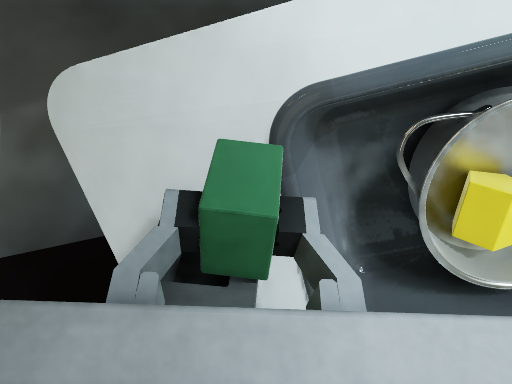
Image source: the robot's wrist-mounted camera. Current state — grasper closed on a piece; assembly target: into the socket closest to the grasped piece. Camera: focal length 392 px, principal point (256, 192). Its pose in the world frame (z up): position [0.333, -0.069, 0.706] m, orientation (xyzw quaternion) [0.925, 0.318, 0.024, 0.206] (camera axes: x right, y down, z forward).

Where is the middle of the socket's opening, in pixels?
(202, 243)
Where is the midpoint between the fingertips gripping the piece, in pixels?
(240, 199)
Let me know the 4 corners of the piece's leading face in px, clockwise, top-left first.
(216, 203), (273, 210), (267, 281), (200, 273)
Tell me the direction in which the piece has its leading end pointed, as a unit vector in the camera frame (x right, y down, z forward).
[-0.07, 0.72, 0.69]
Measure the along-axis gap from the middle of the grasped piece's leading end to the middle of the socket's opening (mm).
3.6
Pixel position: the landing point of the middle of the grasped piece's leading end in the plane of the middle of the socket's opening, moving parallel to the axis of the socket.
(240, 244)
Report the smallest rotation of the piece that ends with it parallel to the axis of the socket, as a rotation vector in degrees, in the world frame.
[1, -1, 3]
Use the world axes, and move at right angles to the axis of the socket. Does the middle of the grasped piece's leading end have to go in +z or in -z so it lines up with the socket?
+z
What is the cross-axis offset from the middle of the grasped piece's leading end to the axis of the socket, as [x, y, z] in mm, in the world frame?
[-13.0, -9.2, 1.1]
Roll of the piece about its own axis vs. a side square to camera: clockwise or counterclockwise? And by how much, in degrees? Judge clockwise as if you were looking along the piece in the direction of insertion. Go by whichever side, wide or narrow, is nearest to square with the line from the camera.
4° clockwise
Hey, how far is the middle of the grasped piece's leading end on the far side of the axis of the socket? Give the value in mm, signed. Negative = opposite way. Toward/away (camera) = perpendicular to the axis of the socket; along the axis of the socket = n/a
-2.2
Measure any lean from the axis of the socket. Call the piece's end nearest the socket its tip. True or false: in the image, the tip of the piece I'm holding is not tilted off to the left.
False
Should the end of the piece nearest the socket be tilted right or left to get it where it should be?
right
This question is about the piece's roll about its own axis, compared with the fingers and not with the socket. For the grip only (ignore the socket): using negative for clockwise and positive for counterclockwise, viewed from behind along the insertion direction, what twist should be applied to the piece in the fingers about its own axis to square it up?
6°
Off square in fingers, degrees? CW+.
+6°
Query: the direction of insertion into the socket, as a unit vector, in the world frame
[0.52, -0.78, -0.35]
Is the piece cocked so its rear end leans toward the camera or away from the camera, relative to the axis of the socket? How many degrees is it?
0°
